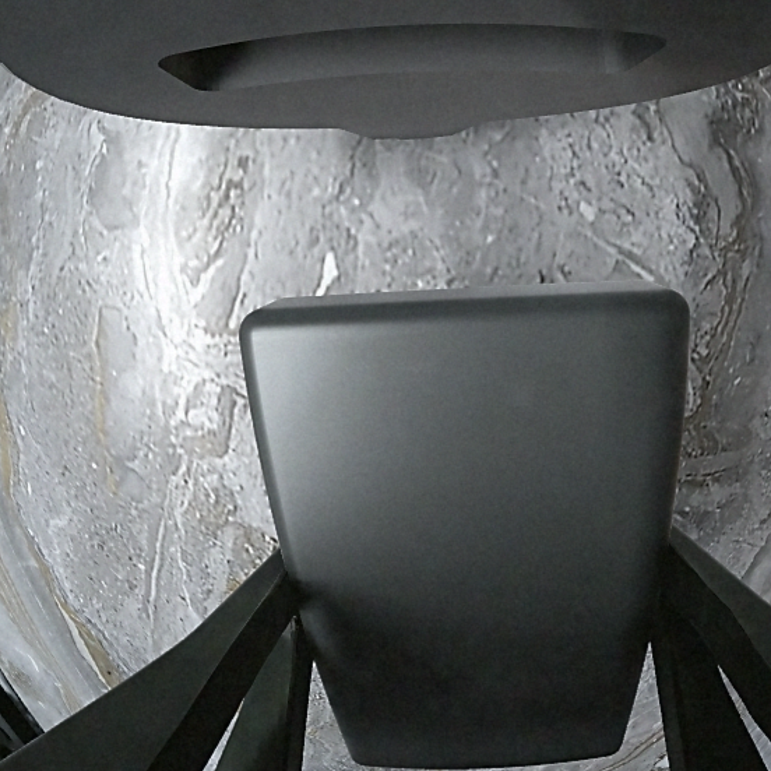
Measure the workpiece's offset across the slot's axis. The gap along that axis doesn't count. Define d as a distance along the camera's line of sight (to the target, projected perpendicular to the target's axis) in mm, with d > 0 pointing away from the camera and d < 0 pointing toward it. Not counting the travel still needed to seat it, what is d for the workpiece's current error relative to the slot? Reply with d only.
8.0

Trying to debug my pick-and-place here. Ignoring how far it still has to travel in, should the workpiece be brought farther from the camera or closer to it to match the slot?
Closer

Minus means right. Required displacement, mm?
5.4 mm

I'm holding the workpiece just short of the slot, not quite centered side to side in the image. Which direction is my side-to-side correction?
Leftward.

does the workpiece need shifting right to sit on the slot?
no
